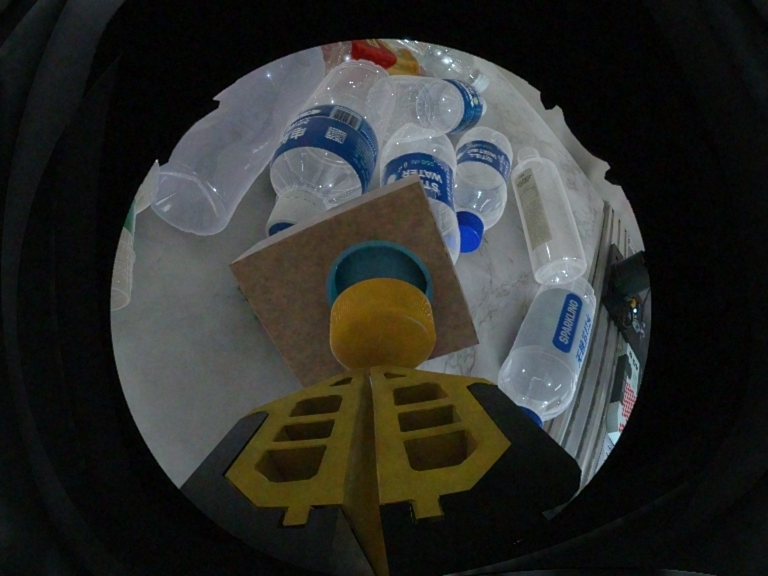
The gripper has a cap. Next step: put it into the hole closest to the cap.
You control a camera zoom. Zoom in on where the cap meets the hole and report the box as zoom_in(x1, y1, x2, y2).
zoom_in(300, 170, 500, 370)
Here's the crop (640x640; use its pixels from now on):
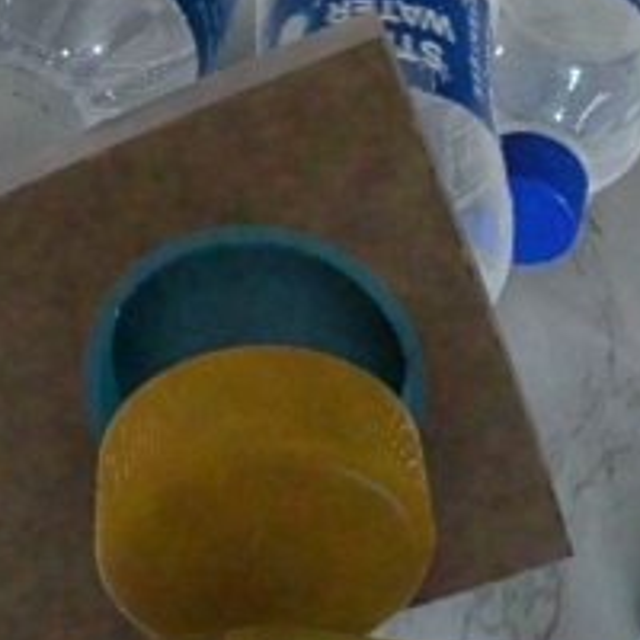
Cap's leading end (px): (260, 473)
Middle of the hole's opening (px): (251, 392)
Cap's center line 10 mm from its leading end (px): (265, 552)
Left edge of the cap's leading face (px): (98, 459)
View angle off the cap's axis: 44°
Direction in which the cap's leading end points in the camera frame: [-0.05, -0.63, 0.78]
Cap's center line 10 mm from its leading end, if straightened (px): (250, 529)
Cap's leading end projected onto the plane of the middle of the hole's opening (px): (271, 409)
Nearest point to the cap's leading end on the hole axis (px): (238, 454)
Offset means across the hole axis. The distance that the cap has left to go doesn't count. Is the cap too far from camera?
Yes
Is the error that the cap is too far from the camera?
Yes
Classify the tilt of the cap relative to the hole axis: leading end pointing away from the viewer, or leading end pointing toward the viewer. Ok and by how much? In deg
Toward, 13°
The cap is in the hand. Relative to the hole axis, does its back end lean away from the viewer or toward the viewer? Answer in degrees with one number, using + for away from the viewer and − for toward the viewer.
+13
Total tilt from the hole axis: 16°
